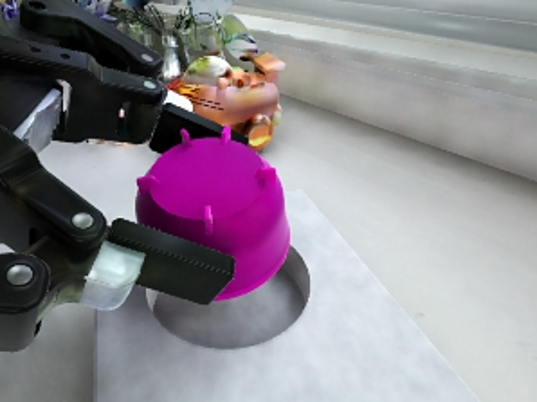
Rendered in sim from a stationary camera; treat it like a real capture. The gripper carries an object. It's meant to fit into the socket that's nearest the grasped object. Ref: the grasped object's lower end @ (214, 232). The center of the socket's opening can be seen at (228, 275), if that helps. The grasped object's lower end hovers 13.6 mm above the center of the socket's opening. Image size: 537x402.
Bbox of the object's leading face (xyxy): [138, 179, 289, 302]
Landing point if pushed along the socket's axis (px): (215, 257)
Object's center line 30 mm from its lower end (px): (207, 177)
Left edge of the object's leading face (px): (138, 237)
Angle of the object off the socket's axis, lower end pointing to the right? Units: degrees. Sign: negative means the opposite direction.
2
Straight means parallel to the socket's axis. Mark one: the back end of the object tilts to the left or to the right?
left
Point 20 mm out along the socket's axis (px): (226, 236)
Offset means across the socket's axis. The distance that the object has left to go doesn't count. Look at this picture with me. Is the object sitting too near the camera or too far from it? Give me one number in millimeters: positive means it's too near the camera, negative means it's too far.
-10.5 mm
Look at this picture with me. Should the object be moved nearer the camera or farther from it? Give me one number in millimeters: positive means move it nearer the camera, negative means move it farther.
+10.5 mm
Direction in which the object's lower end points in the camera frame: [0.03, 0.69, 0.72]
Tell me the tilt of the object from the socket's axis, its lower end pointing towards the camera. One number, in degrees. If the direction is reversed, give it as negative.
-12
